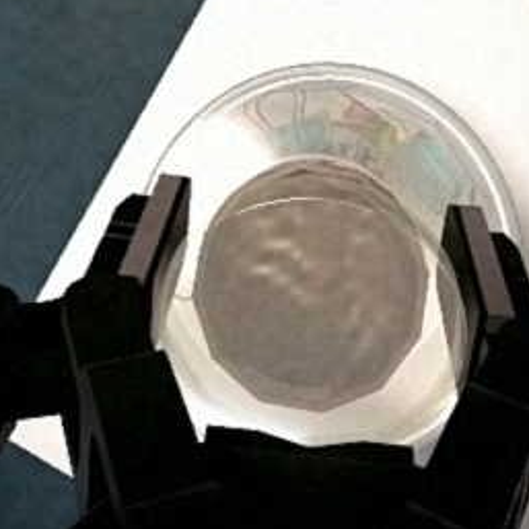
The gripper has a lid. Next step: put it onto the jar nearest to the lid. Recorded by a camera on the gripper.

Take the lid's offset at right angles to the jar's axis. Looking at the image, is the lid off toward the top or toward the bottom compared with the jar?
It's off toward the bottom of the image.

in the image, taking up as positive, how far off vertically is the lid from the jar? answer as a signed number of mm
-2.7 mm

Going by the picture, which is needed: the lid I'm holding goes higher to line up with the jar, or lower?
higher

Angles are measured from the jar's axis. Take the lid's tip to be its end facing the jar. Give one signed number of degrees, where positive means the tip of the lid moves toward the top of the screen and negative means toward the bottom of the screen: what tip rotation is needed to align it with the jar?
-22.8

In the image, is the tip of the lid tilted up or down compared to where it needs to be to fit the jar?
up

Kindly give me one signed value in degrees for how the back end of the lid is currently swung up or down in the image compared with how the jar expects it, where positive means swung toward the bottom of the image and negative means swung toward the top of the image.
+22.8°
